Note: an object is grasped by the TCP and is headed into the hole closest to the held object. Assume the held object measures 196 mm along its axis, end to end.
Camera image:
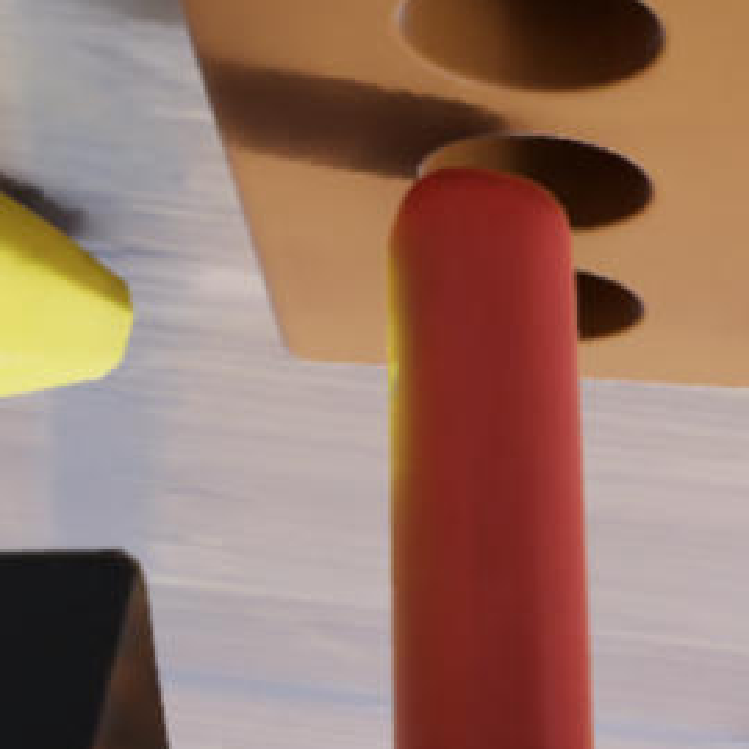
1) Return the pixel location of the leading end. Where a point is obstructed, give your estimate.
(477, 192)
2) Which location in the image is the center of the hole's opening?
(534, 185)
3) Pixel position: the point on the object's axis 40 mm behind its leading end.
(448, 663)
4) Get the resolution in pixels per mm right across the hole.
11.7
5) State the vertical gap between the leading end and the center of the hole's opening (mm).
4.2 mm
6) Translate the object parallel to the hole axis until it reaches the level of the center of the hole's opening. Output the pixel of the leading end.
(481, 146)
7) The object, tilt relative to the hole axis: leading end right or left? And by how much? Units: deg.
left, 0.9°
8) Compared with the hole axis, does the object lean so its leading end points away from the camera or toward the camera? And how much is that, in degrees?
away, 9.9°
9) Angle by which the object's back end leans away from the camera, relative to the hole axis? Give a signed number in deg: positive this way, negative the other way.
-9.9
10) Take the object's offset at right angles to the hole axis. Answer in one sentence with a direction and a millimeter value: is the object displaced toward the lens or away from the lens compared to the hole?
It is displaced 6.9 mm toward the lens.
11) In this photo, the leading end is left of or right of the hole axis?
left
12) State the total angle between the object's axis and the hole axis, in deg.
9.9°
